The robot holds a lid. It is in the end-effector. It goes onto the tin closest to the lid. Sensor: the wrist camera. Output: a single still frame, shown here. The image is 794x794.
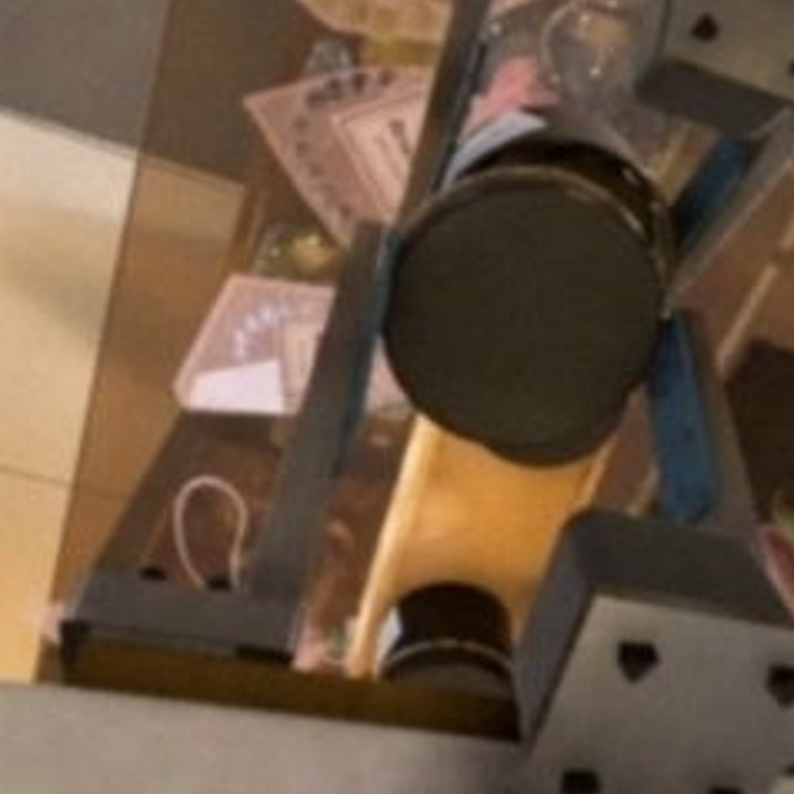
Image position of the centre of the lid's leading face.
(521, 308)
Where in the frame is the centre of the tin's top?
(556, 268)
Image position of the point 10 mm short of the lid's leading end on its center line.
(526, 324)
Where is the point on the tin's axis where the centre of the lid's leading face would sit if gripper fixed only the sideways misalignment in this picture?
(562, 294)
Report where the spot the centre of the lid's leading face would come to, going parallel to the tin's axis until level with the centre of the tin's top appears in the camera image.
(517, 281)
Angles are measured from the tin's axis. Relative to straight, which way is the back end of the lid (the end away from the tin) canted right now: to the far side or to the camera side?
Camera side
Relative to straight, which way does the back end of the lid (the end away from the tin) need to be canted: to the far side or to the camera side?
Far side
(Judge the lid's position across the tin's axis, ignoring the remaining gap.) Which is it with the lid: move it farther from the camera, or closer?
Move it closer to the camera, 1.8 mm.
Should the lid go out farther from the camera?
No
